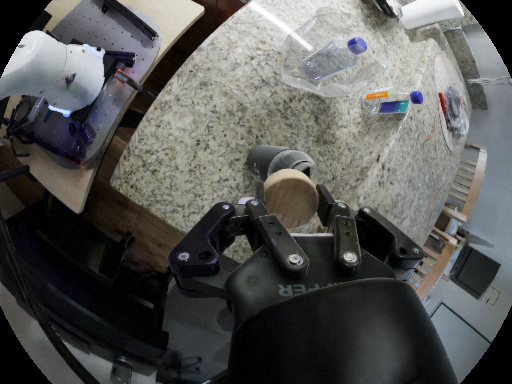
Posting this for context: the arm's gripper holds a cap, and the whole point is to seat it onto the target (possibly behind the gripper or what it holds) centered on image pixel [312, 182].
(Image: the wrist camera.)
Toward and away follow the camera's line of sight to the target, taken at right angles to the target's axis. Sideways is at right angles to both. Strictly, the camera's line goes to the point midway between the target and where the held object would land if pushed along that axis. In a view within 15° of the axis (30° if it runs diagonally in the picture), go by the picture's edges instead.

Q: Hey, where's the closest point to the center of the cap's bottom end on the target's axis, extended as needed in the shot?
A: x=325, y=189
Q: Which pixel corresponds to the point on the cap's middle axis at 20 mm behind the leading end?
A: x=290, y=203
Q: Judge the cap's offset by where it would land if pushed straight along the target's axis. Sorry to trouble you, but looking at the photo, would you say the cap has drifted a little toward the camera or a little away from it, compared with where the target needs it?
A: toward
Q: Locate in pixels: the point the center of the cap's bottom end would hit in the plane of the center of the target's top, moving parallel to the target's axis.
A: x=277, y=186
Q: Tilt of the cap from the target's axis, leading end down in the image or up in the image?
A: Up
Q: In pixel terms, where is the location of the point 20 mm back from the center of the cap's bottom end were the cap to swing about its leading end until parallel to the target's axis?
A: x=296, y=200
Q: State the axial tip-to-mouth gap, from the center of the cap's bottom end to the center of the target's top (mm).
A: 29 mm
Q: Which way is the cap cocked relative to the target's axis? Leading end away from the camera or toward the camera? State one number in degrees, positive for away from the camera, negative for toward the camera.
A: 9
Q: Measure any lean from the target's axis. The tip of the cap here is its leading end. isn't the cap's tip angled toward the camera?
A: no
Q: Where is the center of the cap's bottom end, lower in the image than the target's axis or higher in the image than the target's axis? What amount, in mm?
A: Lower, 22 mm
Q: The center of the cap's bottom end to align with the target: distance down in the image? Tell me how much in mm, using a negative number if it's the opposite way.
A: -22
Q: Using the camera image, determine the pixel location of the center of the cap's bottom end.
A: x=287, y=193
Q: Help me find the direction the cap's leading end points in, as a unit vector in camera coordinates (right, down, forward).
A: [0.01, -0.39, 0.92]
